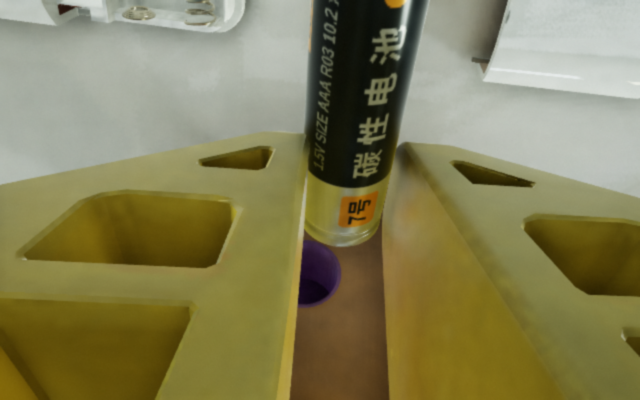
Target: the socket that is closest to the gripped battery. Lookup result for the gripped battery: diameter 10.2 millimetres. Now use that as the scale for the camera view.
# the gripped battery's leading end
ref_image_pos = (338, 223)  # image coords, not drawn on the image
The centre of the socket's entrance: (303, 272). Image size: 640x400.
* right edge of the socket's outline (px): (337, 274)
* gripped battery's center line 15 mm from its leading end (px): (351, 131)
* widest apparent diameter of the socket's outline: 68 px
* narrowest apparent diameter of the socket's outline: 61 px
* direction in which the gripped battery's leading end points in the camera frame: [-0.07, 0.70, 0.72]
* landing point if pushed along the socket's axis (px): (328, 305)
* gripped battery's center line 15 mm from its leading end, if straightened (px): (347, 146)

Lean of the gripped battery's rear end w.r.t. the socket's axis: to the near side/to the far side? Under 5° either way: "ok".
far side

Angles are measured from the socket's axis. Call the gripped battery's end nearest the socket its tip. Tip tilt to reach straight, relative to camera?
9° away from the camera.

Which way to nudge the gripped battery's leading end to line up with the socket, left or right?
left

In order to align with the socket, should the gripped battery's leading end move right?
no

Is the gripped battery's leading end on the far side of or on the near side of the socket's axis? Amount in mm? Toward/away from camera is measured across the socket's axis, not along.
6.0 mm to the near side

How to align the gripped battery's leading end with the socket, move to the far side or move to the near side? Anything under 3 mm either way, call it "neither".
far side

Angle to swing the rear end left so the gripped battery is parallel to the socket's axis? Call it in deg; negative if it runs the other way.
1
